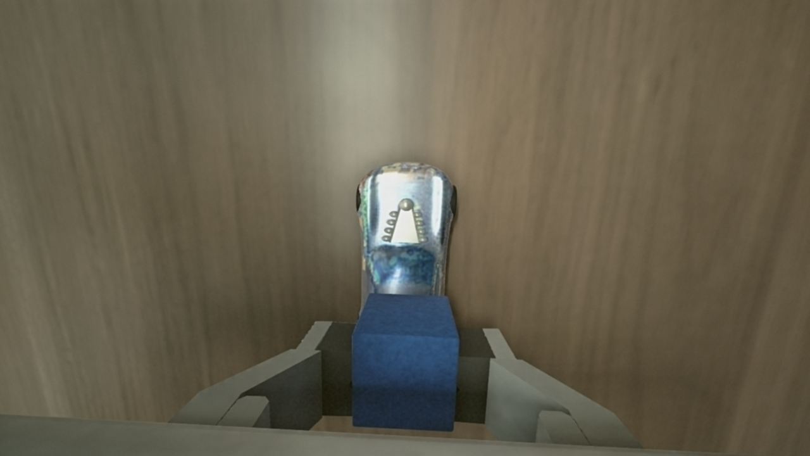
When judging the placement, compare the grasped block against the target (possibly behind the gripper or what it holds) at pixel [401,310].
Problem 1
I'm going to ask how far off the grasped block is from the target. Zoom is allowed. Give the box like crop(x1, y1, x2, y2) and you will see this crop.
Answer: crop(320, 230, 510, 420)
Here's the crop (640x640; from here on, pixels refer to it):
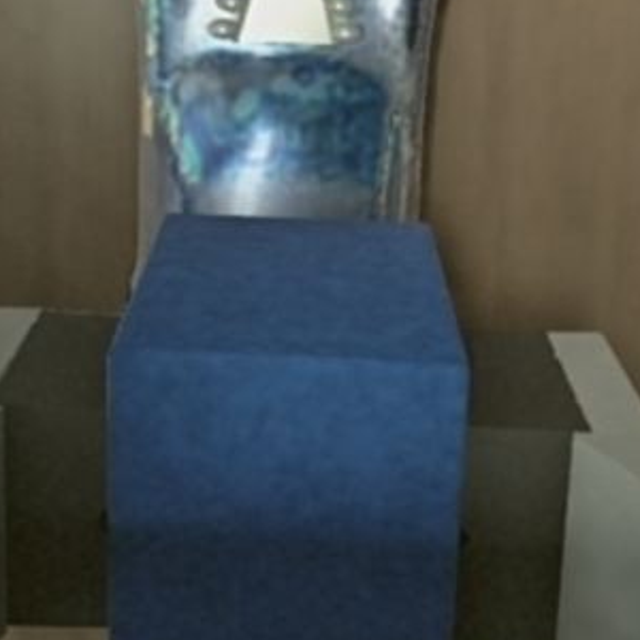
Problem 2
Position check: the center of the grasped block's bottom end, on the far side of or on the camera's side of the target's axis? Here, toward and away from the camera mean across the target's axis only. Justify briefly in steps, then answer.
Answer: Leading end at (292, 339), target at (274, 270)
Gap along the axis ≈ 1.8 mm
Pushed straight on, it lands at (292, 329)
Its miss has a component of 57.1 px away from the camera
Scale that way ≈ 9.48 px/mm
Offset = 57.1 / 9.48 = 6.0 mm
So: Far side
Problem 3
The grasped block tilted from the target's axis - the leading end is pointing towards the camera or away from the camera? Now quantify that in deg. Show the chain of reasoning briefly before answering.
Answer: Leading end at (292, 339)
20 mm back along its center line: (284, 477)
If it were straight, that would be at (283, 484)
The difference has a component of 7.5 px towards the camera
At about 11.67 px/mm, that's 7.5 / 11.67 = 0.6 mm
Its back end leans asin(0.6 / 20) = 2° that way, so its leading end points away from the camera
So: Away, 2 degrees
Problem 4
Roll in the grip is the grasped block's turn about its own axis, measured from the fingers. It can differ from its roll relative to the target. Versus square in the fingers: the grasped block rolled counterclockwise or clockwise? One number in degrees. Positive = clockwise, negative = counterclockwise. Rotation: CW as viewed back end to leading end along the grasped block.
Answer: 0
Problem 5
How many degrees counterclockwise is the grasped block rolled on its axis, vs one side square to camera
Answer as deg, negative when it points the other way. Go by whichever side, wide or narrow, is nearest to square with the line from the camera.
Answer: 1
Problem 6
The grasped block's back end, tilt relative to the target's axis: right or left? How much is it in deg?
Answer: 0 degrees
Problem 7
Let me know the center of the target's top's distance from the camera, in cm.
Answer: 9.7 cm
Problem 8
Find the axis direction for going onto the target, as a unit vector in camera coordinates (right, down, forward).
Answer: [0.04, -0.20, 0.98]
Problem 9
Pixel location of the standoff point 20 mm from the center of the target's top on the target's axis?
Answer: (260, 396)
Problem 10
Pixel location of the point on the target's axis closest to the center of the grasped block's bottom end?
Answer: (273, 279)
